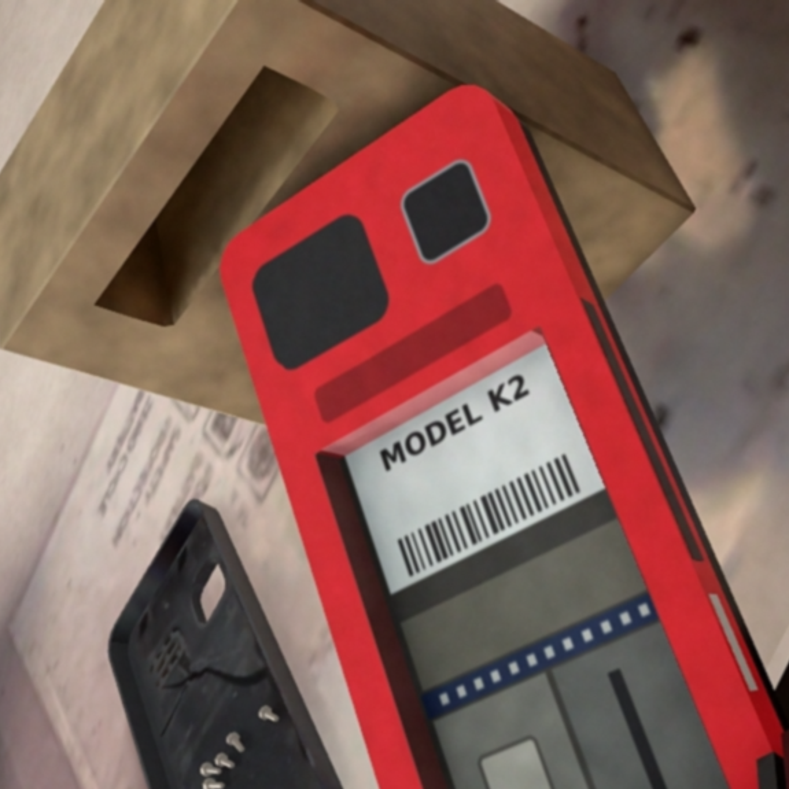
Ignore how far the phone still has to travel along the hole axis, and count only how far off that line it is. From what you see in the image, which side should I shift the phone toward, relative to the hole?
The left

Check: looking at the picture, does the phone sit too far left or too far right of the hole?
Too far right

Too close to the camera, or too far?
Too close.

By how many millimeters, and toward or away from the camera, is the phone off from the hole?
3.1 mm toward the camera.

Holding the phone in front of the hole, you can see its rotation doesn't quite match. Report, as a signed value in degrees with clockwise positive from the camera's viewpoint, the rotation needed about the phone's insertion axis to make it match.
-14 degrees

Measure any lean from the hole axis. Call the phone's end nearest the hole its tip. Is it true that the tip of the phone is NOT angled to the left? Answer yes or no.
no

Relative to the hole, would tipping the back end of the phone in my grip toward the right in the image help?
No

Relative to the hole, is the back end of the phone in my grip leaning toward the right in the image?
Yes

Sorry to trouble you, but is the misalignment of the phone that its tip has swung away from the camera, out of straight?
No

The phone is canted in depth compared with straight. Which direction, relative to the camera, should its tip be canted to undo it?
Away from the camera
